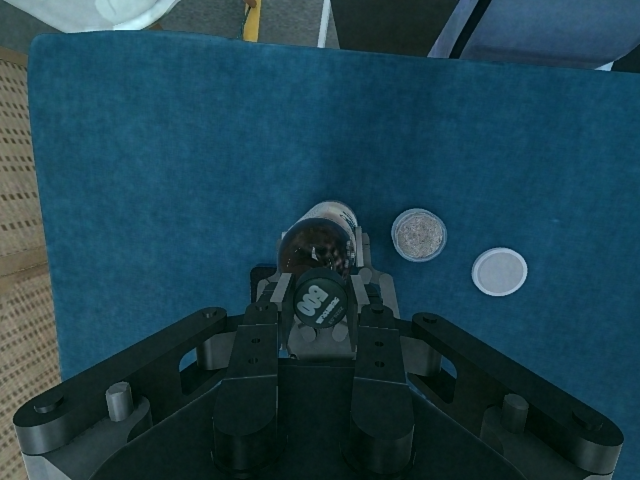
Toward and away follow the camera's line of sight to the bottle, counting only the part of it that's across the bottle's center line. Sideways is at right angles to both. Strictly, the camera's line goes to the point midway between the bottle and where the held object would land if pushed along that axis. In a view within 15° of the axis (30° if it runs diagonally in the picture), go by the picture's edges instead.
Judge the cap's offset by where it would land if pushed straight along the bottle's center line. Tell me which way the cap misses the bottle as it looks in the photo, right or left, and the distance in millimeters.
Right, 11.8 millimeters

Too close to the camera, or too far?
Too close.

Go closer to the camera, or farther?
Farther.

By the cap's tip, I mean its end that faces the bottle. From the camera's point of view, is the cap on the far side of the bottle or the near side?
The near side

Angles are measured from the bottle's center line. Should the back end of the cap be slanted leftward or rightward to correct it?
It should be slanted leftward.

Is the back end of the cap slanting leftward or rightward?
It slants rightward.
